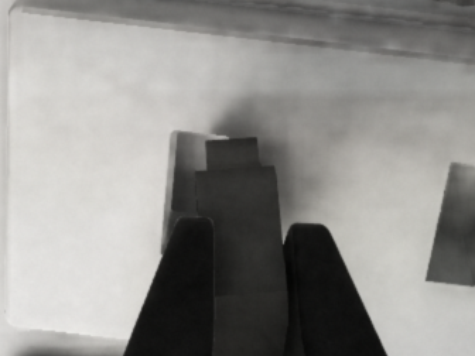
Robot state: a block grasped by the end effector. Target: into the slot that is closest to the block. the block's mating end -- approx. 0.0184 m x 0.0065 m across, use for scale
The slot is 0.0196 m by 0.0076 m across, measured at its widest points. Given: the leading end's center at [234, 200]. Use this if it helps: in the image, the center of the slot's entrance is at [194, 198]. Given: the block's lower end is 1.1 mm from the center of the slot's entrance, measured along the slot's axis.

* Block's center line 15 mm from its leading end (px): [241, 270]
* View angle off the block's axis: 33 degrees
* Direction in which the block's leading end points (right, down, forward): [-0.08, -0.41, 0.91]
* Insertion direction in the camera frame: [0.05, -0.42, 0.91]
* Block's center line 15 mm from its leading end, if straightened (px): [225, 271]
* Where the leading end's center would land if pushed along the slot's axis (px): [234, 196]
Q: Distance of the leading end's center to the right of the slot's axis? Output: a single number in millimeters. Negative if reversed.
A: +5
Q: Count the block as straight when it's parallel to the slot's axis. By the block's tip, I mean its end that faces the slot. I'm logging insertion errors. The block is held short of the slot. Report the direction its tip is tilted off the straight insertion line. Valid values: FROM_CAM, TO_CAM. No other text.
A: FROM_CAM
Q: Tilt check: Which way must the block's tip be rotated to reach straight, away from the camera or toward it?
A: The tip must be rotated 2° toward the camera.
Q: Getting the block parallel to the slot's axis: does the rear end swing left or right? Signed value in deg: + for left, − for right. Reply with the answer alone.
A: +7
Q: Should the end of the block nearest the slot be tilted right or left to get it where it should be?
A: right
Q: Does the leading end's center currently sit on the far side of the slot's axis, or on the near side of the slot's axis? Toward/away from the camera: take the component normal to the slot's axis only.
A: Near side
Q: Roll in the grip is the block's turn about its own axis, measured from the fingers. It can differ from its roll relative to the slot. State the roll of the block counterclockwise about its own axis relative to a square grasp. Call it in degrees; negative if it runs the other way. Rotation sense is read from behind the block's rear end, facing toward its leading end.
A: +9
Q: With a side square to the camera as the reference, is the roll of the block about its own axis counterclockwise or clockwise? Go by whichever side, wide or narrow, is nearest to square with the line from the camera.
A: Clockwise
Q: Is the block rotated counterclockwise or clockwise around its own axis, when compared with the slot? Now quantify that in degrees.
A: 8 degrees counterclockwise
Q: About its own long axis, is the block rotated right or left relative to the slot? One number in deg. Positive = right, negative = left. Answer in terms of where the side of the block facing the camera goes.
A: -8
